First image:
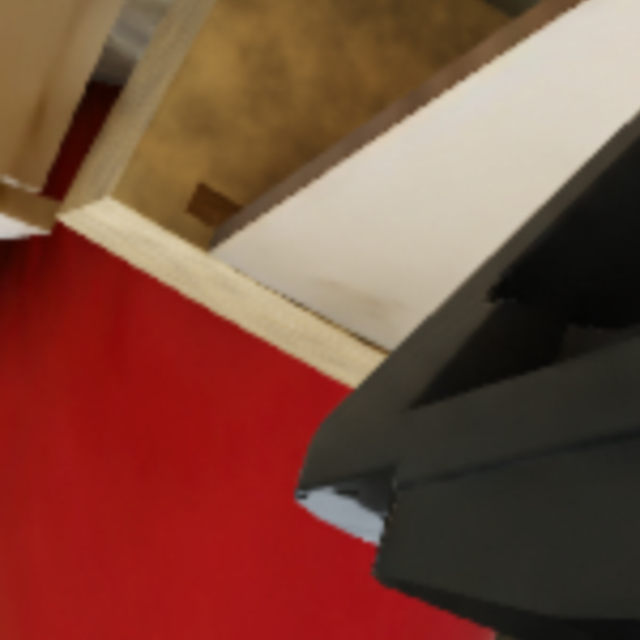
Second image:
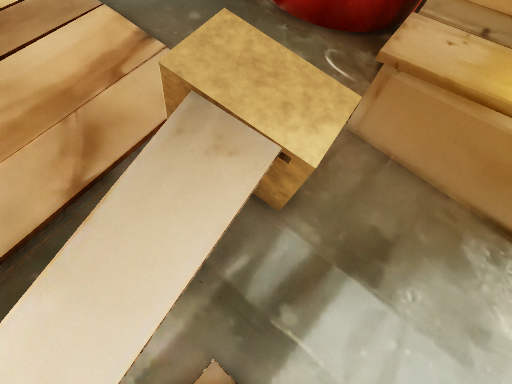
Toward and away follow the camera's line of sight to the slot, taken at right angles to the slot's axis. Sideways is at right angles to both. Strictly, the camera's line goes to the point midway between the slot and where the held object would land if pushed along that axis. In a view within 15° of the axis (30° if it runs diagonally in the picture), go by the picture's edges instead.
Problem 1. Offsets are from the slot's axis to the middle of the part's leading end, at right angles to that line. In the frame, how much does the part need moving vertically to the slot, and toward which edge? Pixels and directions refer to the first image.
6.7 mm, toward the top edge
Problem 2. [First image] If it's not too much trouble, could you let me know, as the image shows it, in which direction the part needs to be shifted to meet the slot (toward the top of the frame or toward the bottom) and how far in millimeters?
Toward the top of the frame, 6.7 mm
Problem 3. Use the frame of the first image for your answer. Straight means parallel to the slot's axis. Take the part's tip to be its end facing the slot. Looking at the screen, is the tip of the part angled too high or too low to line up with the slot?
Too low
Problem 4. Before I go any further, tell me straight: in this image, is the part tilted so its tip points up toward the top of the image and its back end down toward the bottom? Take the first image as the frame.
No
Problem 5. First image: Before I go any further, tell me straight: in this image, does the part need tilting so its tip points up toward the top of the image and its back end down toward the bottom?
Yes
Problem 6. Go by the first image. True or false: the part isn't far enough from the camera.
False
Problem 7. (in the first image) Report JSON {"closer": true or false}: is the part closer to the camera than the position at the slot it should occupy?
{"closer": false}
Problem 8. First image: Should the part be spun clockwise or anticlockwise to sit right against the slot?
clockwise
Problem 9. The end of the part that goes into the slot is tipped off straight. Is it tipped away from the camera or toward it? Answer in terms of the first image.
toward
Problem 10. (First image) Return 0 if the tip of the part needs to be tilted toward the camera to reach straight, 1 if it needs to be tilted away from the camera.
1
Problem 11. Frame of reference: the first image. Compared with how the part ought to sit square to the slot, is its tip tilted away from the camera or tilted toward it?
Toward it
